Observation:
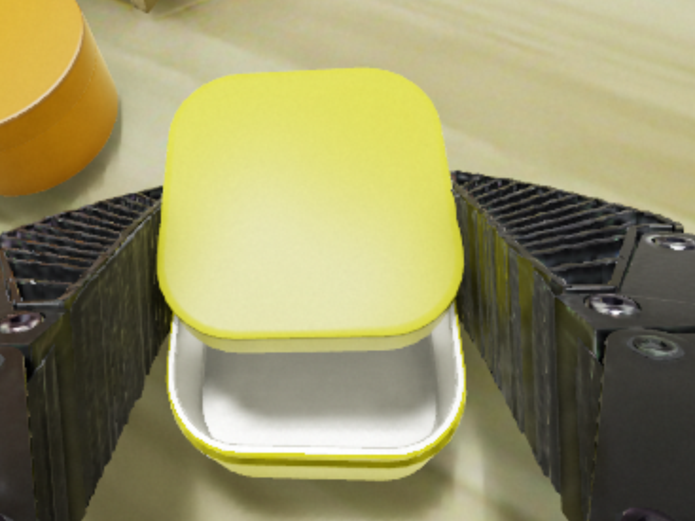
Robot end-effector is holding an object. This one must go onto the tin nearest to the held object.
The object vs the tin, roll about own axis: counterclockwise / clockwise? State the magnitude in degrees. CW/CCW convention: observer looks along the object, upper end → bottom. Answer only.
counterclockwise, 1°
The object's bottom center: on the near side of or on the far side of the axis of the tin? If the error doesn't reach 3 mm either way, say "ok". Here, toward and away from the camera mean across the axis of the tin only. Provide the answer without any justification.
far side
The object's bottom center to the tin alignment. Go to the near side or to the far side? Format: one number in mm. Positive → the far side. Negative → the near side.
-17.3
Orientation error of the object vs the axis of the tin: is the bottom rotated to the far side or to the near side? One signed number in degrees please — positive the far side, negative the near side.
1
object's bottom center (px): [306, 209]
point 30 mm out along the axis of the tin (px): [304, 234]
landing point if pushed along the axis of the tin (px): [306, 211]
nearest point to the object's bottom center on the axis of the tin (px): [311, 295]
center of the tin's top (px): [311, 296]
